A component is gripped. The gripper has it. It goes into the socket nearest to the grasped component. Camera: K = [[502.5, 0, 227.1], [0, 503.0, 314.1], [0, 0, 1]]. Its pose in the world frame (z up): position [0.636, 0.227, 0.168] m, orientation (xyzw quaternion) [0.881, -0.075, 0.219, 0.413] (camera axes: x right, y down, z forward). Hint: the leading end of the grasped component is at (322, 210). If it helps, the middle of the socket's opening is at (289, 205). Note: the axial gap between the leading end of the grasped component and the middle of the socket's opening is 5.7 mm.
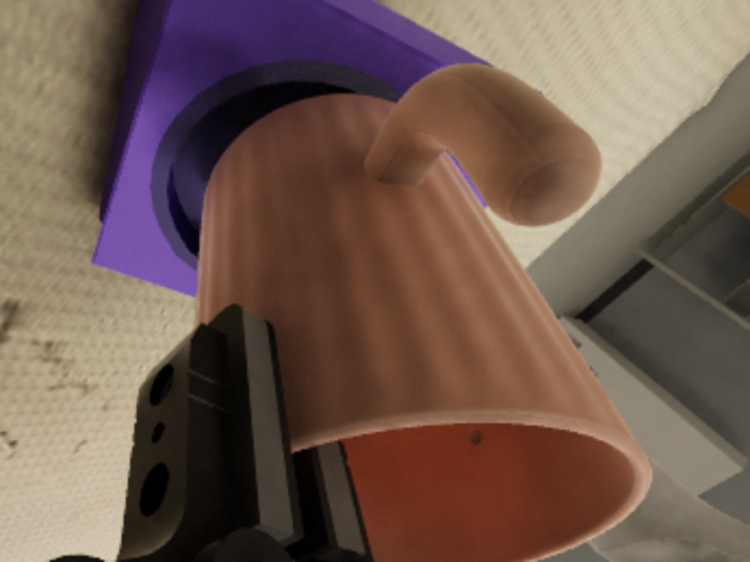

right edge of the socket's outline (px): (420, 193)
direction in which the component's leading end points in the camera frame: [-0.02, -0.74, 0.68]
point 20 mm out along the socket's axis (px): (290, 247)

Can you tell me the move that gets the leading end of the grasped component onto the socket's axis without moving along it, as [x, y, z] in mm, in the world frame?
[-8.3, -3.5, -4.9]
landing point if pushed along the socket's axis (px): (321, 199)

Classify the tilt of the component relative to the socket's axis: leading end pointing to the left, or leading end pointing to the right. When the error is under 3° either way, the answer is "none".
left

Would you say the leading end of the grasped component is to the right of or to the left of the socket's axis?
right

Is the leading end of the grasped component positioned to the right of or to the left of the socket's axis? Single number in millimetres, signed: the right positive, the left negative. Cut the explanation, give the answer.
10.2

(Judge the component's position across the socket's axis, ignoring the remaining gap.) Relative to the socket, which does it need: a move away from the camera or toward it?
away

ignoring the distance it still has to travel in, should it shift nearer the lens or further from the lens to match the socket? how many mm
further from the lens, 1.4 mm
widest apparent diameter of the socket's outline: 253 px
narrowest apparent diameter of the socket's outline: 207 px
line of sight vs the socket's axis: 37°

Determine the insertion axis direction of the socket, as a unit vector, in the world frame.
[0.51, 0.00, -0.86]
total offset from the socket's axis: 10.3 mm
